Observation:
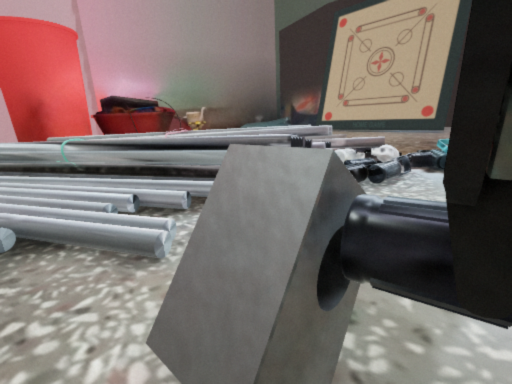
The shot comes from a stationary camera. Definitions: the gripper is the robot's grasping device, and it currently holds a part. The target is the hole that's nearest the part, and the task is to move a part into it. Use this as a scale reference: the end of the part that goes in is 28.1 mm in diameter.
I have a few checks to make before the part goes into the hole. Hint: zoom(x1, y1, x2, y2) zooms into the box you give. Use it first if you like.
zoom(222, 80, 512, 370)
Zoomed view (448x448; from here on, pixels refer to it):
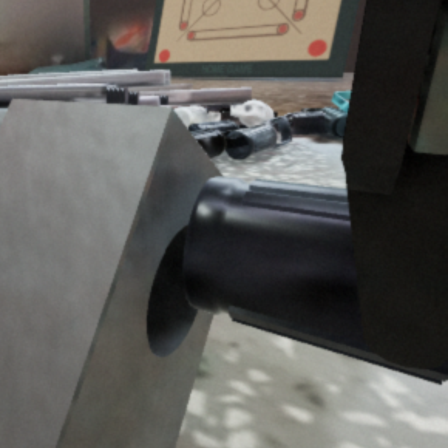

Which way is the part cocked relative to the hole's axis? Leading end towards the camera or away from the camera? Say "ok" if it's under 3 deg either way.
towards

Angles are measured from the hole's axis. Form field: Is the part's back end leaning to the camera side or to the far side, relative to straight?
The back end leans 4° to the far side.

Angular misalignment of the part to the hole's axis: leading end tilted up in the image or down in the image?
down

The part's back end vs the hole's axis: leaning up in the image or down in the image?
up
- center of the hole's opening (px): (180, 289)
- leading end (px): (206, 241)
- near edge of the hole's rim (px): (151, 284)
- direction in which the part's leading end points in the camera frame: [-0.79, -0.11, 0.60]
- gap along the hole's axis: 3 mm
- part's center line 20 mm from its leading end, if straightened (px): (317, 271)
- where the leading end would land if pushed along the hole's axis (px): (191, 237)
